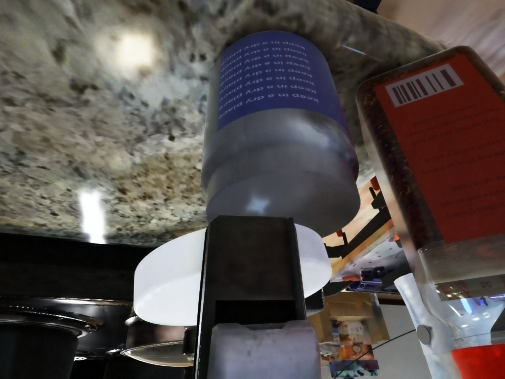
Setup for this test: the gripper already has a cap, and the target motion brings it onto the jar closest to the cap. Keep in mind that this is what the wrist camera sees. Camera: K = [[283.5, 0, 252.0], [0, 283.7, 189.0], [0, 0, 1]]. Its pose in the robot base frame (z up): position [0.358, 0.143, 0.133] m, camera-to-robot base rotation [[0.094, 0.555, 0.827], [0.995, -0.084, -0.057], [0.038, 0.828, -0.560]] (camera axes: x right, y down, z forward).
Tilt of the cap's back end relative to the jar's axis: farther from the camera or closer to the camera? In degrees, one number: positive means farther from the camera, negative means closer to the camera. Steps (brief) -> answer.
Leading end at [233, 267]
10 mm back along its center line: [238, 295]
If it were straight, that would be at [233, 295]
The difference has a component of 0.2 px closer to the camera
At about 0.78 px/mm, that's 0.2 / 0.78 = 0.3 mm
Its back end leans asin(0.3 / 10) = 2° that way, so its leading end points farther from the camera
=> -2

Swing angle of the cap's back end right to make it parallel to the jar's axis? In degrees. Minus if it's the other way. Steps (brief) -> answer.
Leading end at [233, 267]
10 mm back along its center line: [238, 295]
If it were straight, that would be at [233, 295]
The difference has a component of 4.5 px right
At about 2.94 px/mm, that's 4.5 / 2.94 = 1.5 mm
Its back end leans asin(1.5 / 10) = 9° that way, so its leading end points left
=> -9

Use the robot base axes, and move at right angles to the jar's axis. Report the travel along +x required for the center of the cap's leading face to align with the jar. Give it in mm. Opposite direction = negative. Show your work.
Move right ≈ 19.0 mm, along [0.05, 1.00, 0.00]
Move farther from the camera ≈ -3.0 mm, along [1.00, -0.05, 0.00]
x: 19.0 × 0.05 + -3.0 × 1.0 = -2.0 mm
=> -2.0

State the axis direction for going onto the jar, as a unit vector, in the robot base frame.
[0.00, 0.00, -1.00]

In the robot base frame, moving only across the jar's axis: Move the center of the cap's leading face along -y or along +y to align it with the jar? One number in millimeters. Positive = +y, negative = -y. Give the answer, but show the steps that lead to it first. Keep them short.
Move right ≈ 19.0 mm, along [0.05, 1.00, 0.00]
Move farther from the camera ≈ -3.0 mm, along [1.00, -0.05, 0.00]
y: 19.0 × 1.0 + -3.0 × -0.05 = 19.2 mm
=> 19.2

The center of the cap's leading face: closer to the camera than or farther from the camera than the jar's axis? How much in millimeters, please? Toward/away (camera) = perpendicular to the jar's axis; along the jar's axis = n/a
farther, 3.0 mm

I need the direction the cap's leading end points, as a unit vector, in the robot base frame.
[0.02, -0.15, -0.99]

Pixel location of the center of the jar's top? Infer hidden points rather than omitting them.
[282, 217]

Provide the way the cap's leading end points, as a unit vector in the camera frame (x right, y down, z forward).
[-0.19, -0.79, 0.58]

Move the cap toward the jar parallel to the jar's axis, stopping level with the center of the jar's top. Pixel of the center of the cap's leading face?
[233, 223]
